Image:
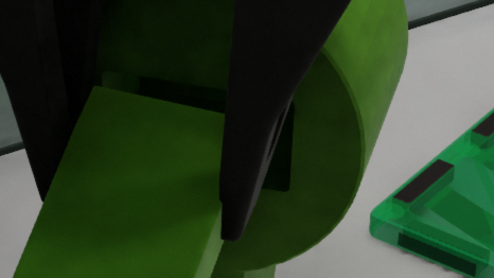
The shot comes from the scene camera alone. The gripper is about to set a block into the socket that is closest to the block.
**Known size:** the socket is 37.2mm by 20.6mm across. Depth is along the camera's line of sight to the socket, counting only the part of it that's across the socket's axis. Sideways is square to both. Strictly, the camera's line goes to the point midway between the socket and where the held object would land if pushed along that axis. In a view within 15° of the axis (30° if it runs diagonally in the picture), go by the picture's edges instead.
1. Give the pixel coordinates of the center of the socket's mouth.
(196, 131)

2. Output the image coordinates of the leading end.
(169, 132)

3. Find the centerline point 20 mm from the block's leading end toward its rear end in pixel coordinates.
(139, 197)

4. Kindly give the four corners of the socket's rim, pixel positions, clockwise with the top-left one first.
(101, 69), (294, 101), (289, 192), (100, 161)

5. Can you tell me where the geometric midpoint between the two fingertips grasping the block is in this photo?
(148, 207)

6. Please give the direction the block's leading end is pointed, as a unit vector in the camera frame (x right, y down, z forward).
[0.23, -0.57, 0.79]

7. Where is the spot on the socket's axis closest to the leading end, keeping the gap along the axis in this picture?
(184, 155)

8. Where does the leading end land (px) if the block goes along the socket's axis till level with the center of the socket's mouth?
(181, 108)

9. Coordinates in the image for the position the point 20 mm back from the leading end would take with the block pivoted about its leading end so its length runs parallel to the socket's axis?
(140, 190)

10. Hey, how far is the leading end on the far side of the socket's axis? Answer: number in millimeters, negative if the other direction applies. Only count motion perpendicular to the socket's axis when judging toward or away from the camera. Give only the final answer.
-3.4

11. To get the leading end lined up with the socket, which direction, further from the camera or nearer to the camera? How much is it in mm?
3.4 mm further

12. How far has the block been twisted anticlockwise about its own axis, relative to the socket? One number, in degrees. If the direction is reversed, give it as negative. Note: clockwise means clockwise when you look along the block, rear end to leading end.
-3.5

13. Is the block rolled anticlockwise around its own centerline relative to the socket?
no

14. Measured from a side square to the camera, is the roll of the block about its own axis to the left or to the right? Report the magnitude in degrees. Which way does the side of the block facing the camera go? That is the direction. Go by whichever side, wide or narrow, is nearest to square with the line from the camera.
15.9 degrees left

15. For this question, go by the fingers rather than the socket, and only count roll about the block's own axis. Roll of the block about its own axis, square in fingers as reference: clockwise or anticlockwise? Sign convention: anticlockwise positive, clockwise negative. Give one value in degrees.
-1.2

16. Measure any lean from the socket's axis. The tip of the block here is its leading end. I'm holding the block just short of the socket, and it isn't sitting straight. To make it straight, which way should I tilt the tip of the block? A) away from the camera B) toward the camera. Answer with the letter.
A

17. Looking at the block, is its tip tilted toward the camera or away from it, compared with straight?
toward
